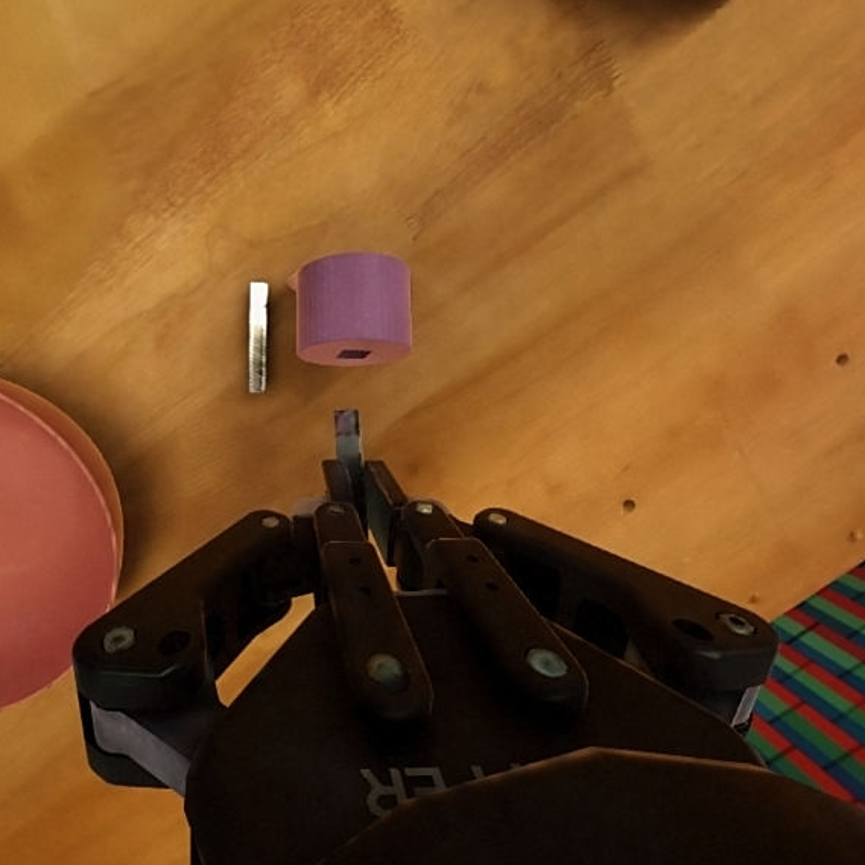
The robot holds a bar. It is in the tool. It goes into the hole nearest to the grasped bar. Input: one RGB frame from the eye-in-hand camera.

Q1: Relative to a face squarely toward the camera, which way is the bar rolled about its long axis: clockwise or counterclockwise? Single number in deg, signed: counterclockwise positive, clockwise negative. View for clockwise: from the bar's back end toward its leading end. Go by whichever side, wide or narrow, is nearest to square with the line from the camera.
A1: 4
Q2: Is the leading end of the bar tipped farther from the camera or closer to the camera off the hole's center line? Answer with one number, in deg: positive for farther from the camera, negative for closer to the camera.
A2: 9
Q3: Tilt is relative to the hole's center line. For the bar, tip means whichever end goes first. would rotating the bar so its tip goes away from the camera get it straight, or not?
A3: no
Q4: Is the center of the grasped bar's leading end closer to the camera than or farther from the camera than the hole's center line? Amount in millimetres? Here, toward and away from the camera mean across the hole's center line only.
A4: Can't tell exactly from this view: probably between 8 mm closer and 4 mm farther. A closer look or another angle would help.
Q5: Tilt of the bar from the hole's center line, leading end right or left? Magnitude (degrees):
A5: 2° left
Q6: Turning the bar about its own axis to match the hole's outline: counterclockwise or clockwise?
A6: clockwise
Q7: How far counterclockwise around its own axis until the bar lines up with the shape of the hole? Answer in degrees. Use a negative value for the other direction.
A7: -17
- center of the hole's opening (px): (353, 354)
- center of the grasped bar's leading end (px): (347, 413)
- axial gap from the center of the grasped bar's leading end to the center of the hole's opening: 25 mm
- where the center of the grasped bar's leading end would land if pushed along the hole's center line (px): (346, 353)
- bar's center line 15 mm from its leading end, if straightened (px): (347, 451)
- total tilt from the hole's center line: 9°
